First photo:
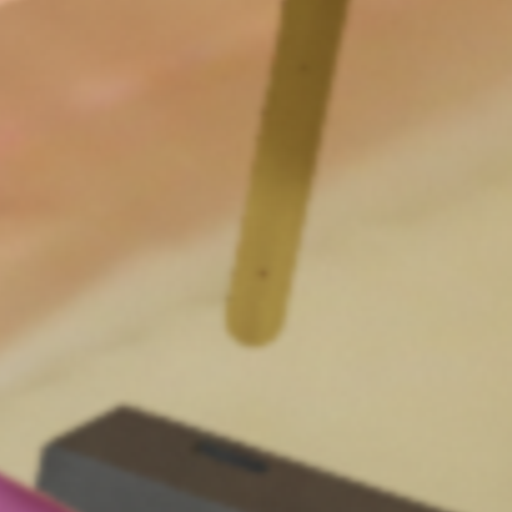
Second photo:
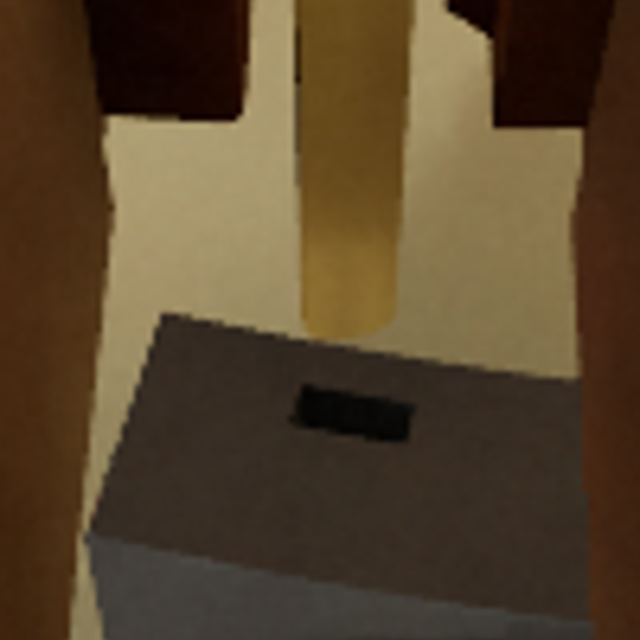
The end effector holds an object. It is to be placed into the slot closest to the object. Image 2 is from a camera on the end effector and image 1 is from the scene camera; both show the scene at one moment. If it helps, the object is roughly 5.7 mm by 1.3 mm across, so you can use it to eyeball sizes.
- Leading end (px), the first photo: (249, 344)
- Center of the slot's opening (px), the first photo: (230, 457)
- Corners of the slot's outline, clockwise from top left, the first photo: (188, 449), (200, 441), (272, 465), (261, 474)
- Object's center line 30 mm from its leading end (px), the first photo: (305, 54)
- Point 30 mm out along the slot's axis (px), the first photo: (291, 175)
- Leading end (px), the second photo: (347, 330)
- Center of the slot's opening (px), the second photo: (352, 414)
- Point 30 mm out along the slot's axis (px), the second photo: (361, 188)
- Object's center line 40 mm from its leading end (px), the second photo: (353, 33)
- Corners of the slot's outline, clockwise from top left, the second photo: (300, 384), (415, 403), (406, 445), (289, 425)
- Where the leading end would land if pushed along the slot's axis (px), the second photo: (344, 412)
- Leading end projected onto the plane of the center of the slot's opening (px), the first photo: (225, 455)
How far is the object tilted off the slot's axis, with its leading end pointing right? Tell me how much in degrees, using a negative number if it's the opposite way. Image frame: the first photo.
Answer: 1
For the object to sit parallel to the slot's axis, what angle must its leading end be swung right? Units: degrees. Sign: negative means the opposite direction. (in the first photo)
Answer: -1
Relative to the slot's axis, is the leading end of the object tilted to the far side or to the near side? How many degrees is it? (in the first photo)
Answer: Far side, 8°
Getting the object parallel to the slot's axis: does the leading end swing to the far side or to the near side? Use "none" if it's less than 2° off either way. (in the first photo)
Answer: Near side
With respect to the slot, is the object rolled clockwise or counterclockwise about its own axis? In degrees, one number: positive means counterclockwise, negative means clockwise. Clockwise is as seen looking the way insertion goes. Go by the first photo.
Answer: 21
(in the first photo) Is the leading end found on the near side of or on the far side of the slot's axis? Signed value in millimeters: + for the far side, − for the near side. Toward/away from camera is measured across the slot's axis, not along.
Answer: 0.2
